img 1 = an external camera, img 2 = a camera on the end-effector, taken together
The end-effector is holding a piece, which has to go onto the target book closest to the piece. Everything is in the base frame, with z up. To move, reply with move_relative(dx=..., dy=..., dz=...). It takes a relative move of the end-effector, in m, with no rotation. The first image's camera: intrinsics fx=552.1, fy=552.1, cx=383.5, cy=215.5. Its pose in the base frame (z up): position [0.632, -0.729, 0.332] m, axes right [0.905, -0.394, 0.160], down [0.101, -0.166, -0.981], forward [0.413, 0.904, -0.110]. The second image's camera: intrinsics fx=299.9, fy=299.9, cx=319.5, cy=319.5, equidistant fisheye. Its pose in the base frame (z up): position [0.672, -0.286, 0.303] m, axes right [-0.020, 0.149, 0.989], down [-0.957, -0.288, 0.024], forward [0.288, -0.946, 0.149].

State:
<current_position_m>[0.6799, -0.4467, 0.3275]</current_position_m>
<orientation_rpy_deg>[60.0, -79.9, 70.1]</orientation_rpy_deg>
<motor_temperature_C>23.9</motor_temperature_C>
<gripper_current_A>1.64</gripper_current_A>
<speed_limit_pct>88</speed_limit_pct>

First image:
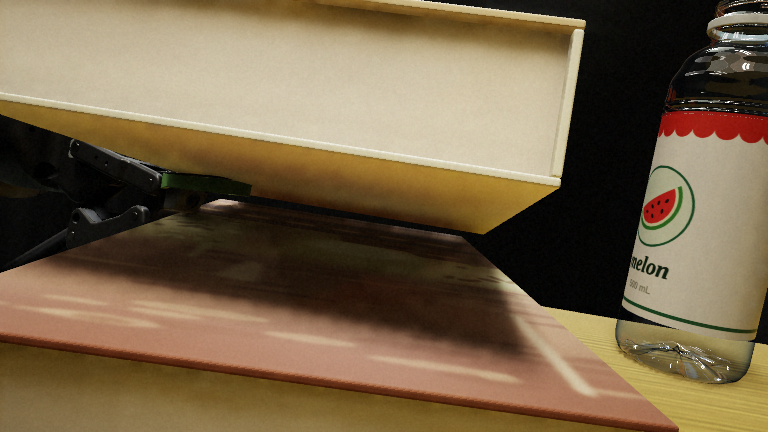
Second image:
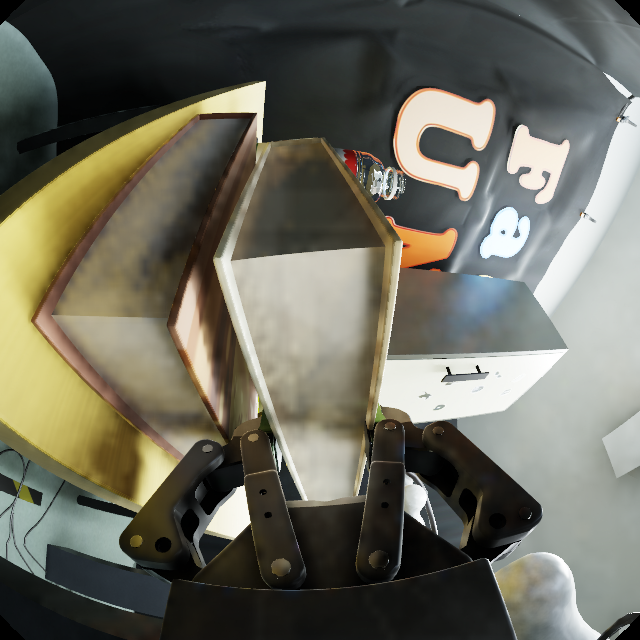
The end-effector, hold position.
move_relative(dx=0.0000, dy=0.0000, dz=0.0000)
